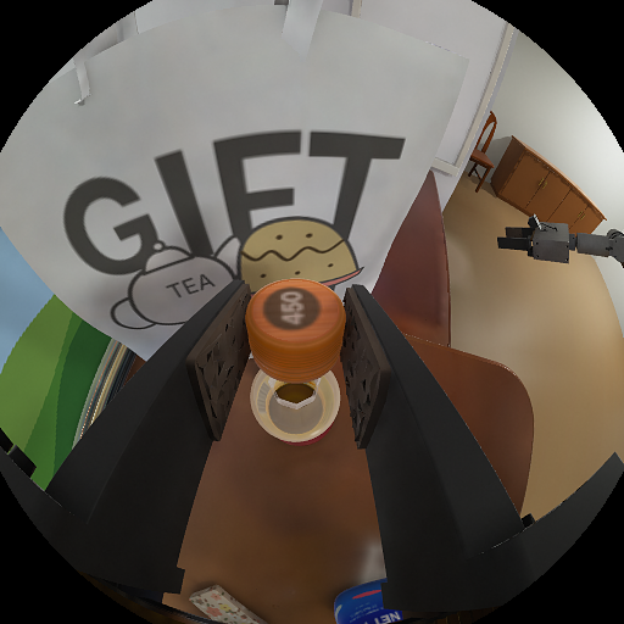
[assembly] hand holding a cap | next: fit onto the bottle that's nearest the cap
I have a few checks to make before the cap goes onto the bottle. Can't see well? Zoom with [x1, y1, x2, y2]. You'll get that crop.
[210, 270, 380, 440]
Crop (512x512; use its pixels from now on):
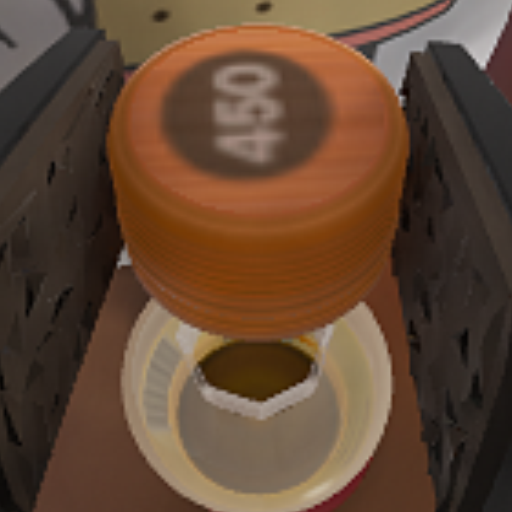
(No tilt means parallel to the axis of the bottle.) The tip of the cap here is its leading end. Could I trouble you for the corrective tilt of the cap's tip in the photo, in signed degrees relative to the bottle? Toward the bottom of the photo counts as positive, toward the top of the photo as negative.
-16°
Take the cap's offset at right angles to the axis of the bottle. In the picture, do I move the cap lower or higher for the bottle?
Move it lower in the picture.
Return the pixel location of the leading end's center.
x=258, y=223
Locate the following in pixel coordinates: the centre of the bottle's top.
x=255, y=333
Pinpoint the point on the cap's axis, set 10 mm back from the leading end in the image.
x=258, y=168
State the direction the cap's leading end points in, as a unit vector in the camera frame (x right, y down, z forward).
[-0.05, 0.69, 0.72]
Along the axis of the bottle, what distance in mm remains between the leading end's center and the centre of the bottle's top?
Unclear from nearly end-on: probably 27 to 41 mm. A side view would settle it.
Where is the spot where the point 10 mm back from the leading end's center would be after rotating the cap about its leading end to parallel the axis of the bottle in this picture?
x=258, y=189
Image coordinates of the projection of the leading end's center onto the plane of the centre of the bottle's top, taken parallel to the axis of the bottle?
x=259, y=303
